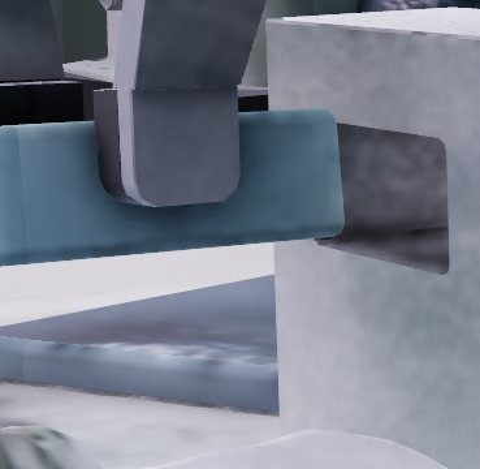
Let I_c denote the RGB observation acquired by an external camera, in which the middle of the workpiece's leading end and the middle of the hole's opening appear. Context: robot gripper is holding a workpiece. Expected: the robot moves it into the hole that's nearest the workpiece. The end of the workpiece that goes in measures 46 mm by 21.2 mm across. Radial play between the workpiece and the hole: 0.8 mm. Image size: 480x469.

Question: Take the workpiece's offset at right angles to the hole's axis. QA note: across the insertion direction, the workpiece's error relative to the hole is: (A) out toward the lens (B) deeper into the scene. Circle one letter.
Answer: B
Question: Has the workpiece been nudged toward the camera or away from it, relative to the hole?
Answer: Away from it
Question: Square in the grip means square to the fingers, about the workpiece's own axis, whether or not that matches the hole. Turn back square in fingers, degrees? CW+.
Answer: +5°
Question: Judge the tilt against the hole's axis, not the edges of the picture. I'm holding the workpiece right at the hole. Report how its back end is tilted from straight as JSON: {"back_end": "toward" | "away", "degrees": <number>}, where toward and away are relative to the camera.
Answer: {"back_end": "toward", "degrees": 2}
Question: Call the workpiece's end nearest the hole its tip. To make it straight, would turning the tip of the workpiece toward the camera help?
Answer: Yes
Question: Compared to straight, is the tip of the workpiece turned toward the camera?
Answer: No
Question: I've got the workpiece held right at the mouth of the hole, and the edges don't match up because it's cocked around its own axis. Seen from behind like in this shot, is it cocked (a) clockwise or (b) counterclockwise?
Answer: b
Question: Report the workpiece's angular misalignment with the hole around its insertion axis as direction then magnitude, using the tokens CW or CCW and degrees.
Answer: CCW 8
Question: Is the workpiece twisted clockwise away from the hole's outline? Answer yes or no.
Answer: No
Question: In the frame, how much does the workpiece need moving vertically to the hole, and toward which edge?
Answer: 4.6 mm, toward the bottom edge
